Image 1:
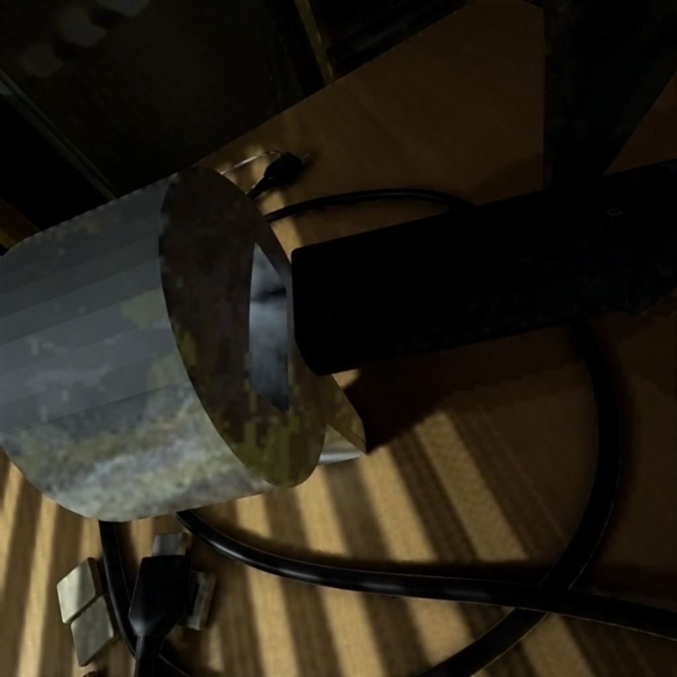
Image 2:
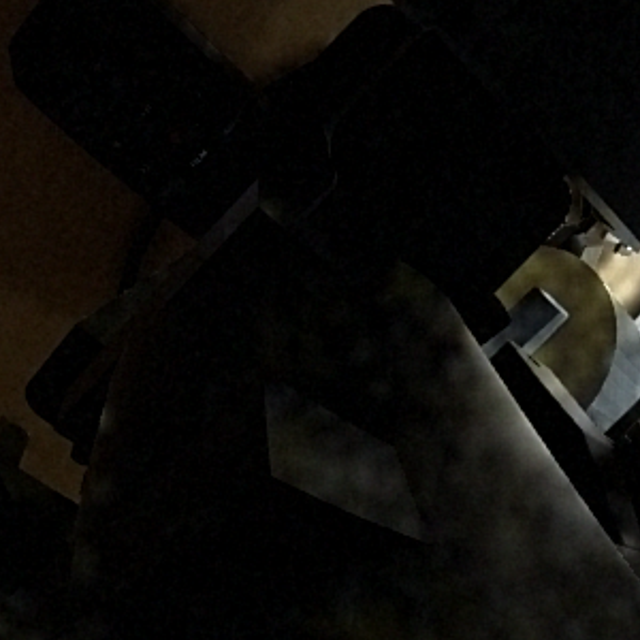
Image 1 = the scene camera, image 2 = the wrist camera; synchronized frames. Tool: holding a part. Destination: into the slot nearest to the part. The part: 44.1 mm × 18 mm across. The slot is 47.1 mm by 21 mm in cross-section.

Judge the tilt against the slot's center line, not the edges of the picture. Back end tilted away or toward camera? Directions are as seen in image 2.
away
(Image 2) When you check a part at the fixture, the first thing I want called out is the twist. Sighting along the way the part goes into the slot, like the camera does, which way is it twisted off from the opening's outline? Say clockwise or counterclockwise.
clockwise
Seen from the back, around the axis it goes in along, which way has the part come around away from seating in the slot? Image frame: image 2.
Clockwise
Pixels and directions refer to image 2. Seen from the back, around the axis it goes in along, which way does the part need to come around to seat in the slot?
Counterclockwise
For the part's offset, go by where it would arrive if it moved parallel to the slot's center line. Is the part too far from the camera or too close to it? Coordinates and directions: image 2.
Too far from the camera, by 14.1 mm.
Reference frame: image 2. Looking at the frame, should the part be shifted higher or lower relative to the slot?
Higher
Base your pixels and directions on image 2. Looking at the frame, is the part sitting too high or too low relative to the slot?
Too low
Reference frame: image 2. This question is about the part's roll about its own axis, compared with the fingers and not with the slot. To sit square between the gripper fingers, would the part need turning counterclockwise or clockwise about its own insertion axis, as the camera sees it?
Counterclockwise
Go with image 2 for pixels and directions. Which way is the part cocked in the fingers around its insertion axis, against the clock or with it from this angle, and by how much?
With the clock, 9°
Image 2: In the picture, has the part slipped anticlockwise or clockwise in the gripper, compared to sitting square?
clockwise
